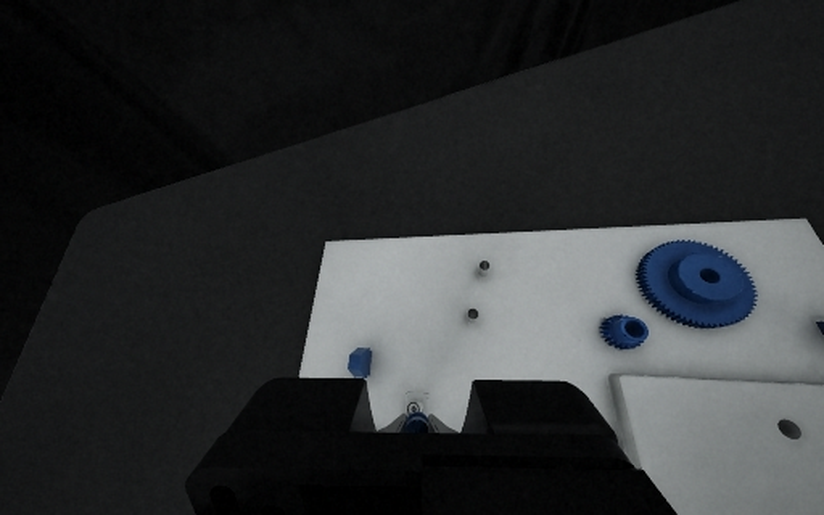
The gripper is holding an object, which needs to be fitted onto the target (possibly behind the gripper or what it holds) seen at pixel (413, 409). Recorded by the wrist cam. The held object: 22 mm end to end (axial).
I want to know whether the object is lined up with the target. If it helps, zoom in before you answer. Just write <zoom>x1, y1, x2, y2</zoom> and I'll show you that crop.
<zoom>340, 330, 510, 500</zoom>
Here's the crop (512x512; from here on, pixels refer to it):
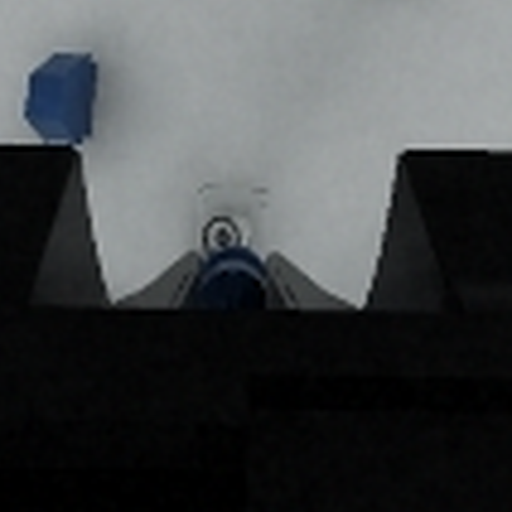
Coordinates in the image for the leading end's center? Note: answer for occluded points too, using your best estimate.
[233, 285]
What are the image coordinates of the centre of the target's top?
[221, 238]
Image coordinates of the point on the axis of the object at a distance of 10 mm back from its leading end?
[233, 302]
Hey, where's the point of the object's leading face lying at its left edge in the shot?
[196, 286]
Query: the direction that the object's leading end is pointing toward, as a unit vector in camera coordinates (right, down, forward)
[0.03, 0.31, 0.95]
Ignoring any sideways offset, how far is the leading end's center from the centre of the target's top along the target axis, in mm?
Hard to tell from nearly end-on: about 16 to 37 mm. A side view would help.
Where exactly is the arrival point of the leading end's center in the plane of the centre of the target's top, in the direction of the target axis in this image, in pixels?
[251, 266]
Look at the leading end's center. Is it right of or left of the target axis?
right
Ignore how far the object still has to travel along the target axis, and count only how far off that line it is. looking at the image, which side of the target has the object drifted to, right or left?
right
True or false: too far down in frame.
True
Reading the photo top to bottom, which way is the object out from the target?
Toward the bottom
